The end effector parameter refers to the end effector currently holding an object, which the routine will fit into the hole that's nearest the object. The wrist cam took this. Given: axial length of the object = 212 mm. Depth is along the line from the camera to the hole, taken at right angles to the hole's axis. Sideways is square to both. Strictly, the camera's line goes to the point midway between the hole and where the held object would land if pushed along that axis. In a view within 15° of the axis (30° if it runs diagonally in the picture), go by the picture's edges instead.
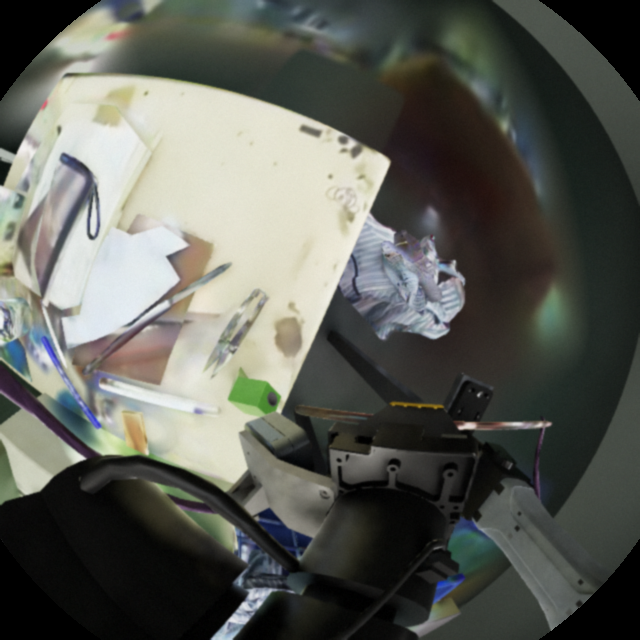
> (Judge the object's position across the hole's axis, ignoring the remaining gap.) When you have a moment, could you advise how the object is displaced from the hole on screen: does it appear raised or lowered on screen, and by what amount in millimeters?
Lowered, 5 mm

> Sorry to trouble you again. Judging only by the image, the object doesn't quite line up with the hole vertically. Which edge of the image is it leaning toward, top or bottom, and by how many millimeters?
Bottom, 5 mm

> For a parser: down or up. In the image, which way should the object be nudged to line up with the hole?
up
